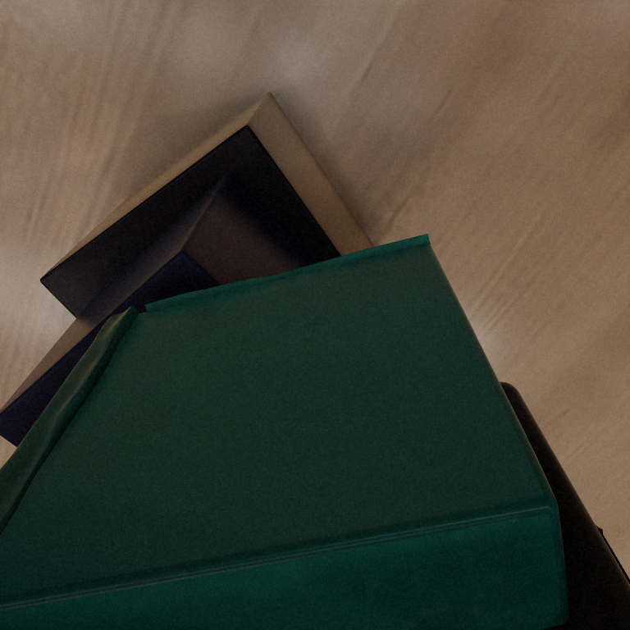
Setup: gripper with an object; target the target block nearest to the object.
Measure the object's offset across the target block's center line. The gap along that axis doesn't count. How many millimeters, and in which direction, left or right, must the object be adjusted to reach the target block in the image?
17.4 mm, left
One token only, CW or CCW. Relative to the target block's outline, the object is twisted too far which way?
CW
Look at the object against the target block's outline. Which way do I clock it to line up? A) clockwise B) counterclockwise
B
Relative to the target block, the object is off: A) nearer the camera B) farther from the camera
A
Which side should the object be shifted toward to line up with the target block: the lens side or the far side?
the far side
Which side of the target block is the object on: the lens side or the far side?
the lens side
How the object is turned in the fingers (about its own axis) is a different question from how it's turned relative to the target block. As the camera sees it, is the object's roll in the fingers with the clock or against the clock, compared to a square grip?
with the clock
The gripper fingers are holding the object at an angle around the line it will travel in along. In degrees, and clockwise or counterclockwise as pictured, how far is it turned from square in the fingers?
5 degrees, clockwise
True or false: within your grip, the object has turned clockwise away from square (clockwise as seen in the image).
True
